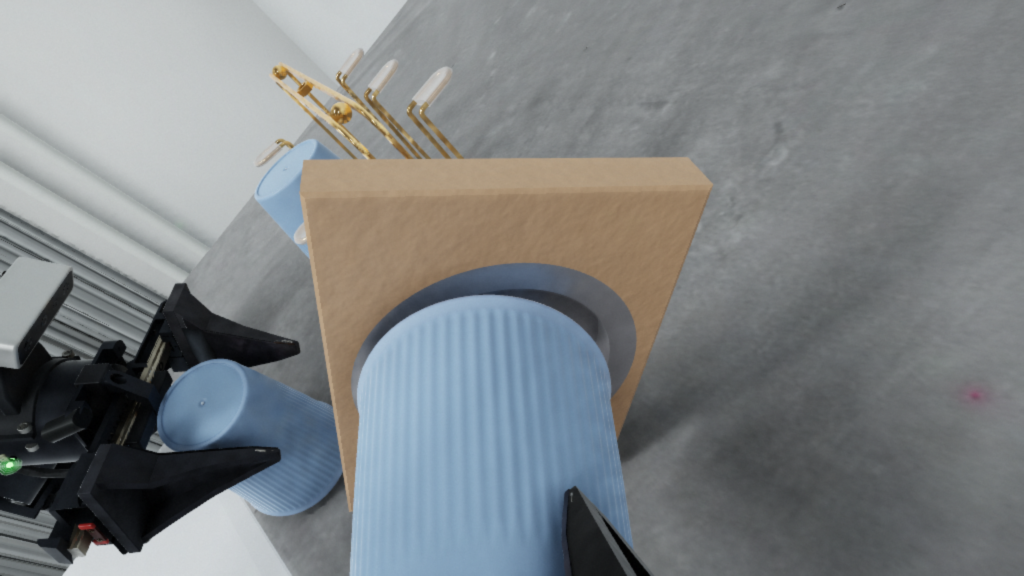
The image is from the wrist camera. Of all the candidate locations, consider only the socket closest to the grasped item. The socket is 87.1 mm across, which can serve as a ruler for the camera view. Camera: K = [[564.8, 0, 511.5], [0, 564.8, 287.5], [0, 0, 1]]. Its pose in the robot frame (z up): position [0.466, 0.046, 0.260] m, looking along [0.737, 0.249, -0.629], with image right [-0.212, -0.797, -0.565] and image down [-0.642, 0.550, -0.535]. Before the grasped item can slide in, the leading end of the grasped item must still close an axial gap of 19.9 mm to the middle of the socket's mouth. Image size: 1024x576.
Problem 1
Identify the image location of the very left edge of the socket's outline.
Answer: (387, 405)

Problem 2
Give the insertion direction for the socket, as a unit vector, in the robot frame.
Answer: [1.00, 0.00, 0.00]

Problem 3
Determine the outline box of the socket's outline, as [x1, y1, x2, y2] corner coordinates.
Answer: [382, 289, 609, 445]

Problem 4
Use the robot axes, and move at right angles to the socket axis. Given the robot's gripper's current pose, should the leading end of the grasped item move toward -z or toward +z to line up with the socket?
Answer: -z

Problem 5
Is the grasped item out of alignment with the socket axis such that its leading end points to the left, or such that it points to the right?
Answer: Right

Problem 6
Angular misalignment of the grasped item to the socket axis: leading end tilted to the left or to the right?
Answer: Right

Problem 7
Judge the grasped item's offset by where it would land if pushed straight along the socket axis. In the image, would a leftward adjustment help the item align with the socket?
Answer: No

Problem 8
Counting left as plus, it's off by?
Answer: 6.9 mm

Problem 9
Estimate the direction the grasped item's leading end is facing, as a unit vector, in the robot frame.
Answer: [0.97, -0.01, -0.23]

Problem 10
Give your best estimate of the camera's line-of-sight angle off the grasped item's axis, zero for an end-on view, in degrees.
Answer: 41.9

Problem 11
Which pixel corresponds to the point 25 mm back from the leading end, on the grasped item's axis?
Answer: (488, 457)

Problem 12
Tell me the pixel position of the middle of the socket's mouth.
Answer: (500, 376)

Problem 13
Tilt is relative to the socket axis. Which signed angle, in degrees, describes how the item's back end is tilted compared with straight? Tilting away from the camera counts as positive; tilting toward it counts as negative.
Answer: -11.4°

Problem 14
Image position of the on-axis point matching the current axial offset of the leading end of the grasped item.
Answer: (511, 419)

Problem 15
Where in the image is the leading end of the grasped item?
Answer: (486, 400)

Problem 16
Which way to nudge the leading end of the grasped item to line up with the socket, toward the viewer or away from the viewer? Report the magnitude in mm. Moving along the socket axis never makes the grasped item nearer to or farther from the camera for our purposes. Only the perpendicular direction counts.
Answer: 14.0 mm away
